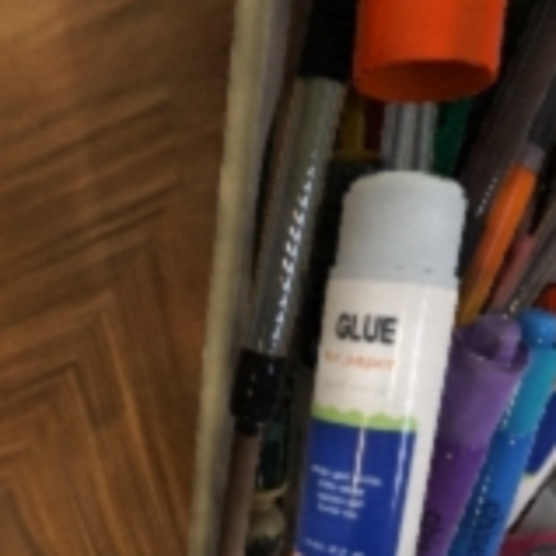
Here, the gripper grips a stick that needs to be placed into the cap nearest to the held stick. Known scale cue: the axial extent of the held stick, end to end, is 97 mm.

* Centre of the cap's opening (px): [423, 83]
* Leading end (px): [406, 184]
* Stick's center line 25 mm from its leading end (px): [390, 312]
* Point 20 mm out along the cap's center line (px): [414, 192]
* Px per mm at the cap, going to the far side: 1.7
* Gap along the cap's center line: 0.0190 m
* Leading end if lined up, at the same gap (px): [414, 186]
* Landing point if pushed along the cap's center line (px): [414, 79]
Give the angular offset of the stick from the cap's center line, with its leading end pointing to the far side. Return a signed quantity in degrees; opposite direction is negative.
3.2
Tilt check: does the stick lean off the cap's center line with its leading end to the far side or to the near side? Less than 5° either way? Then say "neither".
neither
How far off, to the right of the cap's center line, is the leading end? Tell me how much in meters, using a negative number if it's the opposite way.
-0.0016
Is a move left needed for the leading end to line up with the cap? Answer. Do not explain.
No
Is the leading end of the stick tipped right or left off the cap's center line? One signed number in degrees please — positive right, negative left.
2.9
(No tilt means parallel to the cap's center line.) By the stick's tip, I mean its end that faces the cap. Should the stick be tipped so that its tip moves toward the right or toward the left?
Its tip should move toward the left.
